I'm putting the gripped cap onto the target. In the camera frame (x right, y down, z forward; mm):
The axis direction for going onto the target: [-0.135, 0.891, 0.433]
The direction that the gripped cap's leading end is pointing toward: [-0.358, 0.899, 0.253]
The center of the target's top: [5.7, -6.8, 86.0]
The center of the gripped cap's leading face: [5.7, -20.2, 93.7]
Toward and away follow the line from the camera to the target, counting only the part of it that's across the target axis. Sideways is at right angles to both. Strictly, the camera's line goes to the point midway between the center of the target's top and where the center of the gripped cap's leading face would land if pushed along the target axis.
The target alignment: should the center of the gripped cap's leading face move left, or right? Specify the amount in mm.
Right, 2.5 mm
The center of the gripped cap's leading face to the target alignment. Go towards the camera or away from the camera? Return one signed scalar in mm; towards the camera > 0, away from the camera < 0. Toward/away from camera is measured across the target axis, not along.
12.6
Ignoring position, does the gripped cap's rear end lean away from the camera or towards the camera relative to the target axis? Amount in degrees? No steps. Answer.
Away, 11°
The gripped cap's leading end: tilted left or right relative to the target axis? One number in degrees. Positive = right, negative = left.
-12
